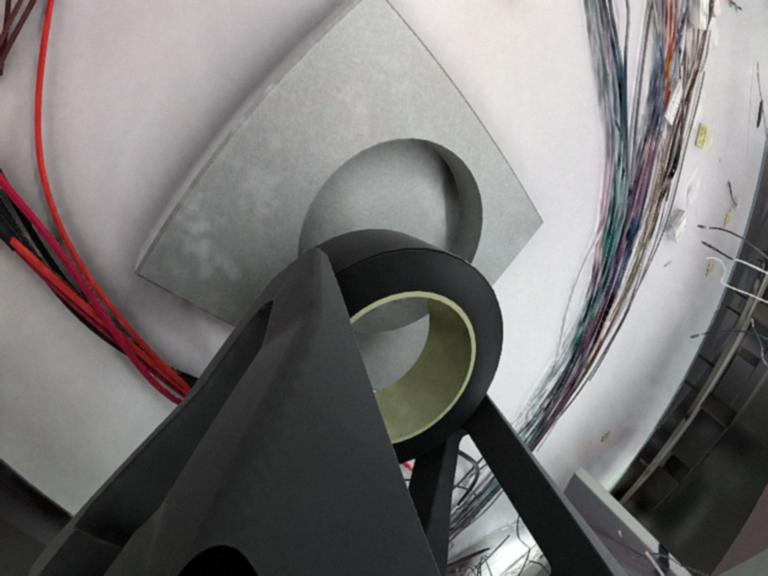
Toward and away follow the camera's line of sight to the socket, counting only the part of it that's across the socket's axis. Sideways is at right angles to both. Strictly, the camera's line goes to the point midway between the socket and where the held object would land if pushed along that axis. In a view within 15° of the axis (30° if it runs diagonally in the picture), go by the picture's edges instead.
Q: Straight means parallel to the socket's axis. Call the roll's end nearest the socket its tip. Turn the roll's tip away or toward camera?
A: toward

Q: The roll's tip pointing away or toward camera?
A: away

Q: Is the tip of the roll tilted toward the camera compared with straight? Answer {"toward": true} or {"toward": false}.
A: {"toward": false}

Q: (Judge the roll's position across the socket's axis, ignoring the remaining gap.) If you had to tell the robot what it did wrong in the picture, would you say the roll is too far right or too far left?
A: I'd say it's too far left.

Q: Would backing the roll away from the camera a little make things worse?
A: Yes
